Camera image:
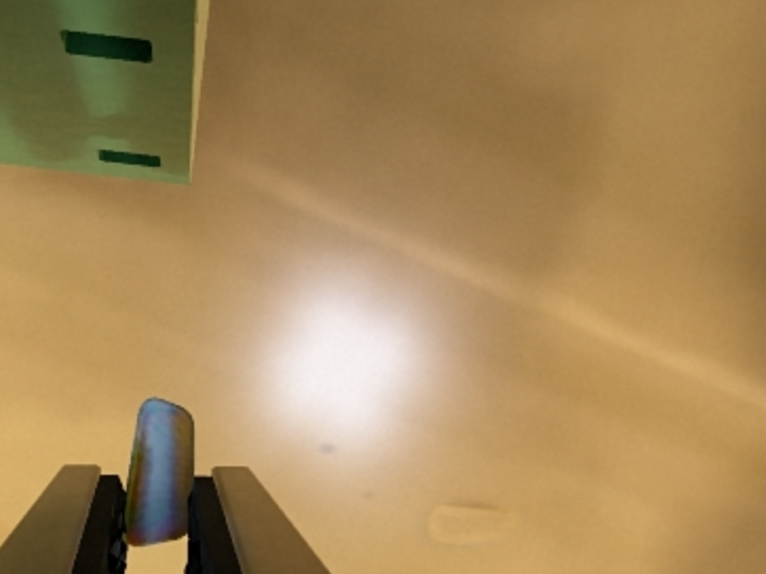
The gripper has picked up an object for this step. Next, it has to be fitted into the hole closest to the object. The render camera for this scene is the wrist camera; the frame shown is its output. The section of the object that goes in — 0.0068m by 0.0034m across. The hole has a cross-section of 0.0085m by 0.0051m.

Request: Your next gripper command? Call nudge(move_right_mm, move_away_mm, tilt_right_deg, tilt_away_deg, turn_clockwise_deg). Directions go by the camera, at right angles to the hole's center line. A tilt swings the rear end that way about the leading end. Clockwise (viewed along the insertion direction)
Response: nudge(-9.0, 0.0, 0, 7, -8)
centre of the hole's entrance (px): (107,47)
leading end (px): (166,399)
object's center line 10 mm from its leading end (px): (156,497)
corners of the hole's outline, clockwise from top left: (58,29), (151,40), (153,63), (66,53)
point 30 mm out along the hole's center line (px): (79,375)
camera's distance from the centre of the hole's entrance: 9.5 cm
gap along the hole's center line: 31.4 mm
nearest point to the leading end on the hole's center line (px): (78,389)
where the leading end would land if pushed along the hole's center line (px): (202,60)
